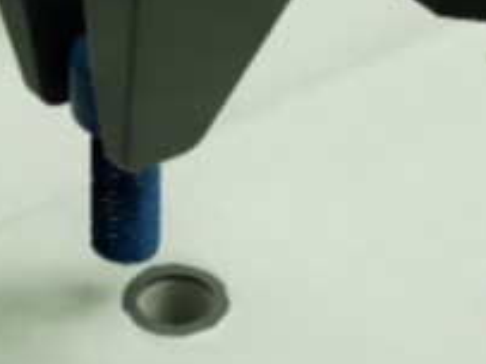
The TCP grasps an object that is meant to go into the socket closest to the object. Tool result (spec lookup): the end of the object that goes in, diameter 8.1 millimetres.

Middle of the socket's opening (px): (175, 299)
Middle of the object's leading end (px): (125, 245)
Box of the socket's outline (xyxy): [137, 274, 214, 325]
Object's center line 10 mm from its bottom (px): (125, 178)
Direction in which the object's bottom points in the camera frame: [0.01, 0.80, 0.59]
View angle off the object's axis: 50°
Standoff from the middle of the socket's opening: 0.65 cm
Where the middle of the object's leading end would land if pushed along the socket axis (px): (126, 287)
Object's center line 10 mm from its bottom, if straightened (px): (124, 179)
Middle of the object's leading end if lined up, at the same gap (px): (175, 257)
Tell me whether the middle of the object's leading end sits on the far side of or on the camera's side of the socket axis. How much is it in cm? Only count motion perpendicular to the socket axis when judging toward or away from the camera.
0.23 cm to the far side
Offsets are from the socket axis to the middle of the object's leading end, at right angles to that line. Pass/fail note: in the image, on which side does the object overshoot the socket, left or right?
Left
